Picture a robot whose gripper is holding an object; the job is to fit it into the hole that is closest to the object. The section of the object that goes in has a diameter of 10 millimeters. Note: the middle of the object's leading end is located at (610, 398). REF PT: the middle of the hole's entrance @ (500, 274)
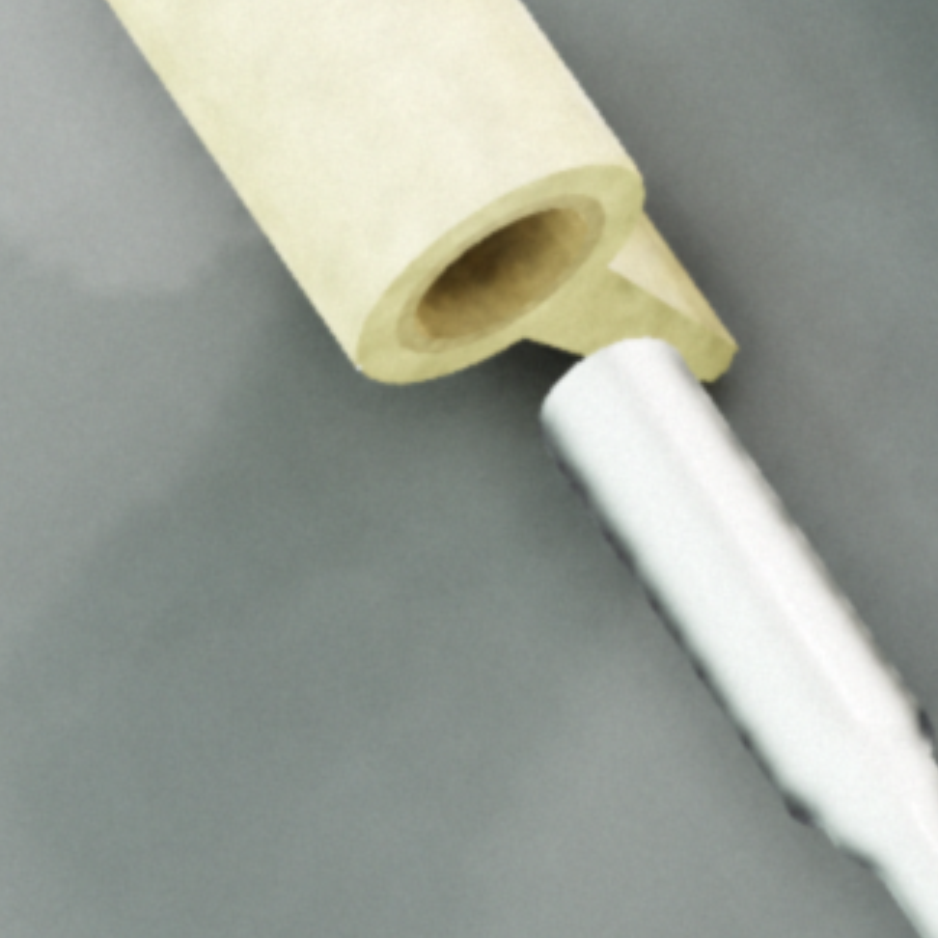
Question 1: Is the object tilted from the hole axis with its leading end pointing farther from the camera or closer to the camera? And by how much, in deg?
13° farther

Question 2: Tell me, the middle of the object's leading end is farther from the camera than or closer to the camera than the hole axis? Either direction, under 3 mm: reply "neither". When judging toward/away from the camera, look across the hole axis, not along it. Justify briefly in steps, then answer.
Leading end at (610, 398), hole at (500, 274)
Gap along the axis ≈ 9.8 mm
Pushed straight in, it lands at (525, 275)
Its miss has a component of 15.4 px farther from the camera
Scale that way ≈ 6.38 px/mm
Offset = 15.4 / 6.38 = 2.4 mm
=> neither

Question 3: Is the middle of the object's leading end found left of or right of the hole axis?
right

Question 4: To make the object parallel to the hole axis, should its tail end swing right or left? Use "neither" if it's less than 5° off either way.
neither

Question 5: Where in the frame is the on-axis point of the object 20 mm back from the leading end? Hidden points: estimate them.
(764, 626)

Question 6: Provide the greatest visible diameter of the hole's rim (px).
203

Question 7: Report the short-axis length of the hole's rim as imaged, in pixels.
79

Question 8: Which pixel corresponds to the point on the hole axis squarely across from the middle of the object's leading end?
(585, 397)

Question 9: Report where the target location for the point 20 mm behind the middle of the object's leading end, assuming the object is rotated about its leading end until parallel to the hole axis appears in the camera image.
(786, 653)
